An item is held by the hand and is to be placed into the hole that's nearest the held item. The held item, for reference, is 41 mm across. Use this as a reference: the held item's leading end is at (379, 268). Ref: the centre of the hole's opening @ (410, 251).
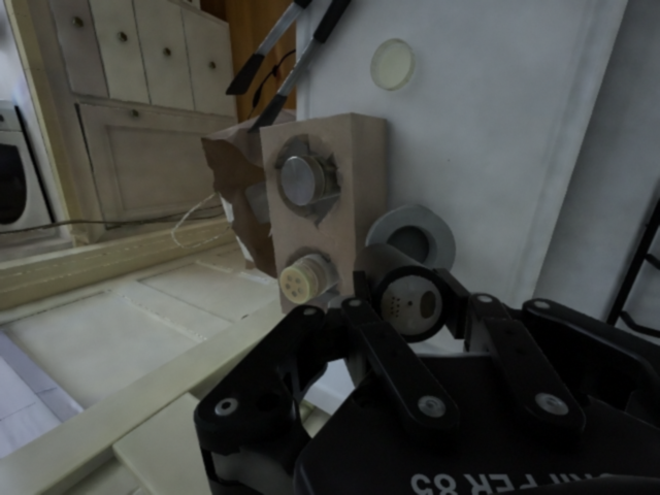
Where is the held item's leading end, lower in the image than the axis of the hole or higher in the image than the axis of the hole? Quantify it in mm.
13.0 mm lower
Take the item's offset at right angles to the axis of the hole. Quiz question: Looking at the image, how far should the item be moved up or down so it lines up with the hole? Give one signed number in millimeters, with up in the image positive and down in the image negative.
+13.0 mm
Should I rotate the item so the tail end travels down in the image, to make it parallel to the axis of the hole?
no
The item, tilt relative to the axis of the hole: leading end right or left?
left
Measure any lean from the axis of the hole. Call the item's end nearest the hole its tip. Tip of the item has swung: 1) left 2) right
1
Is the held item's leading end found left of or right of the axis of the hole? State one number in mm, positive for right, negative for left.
-26.1
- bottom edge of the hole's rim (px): (410, 276)
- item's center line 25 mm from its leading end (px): (384, 275)
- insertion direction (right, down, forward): [0.10, -0.09, 0.99]
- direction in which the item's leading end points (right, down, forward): [0.02, -0.12, 0.99]
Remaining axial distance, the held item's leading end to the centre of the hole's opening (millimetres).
Hard to tell when looking along the axis: roughly 0 to 25 mm. A look from the side would settle it.
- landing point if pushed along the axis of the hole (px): (378, 266)
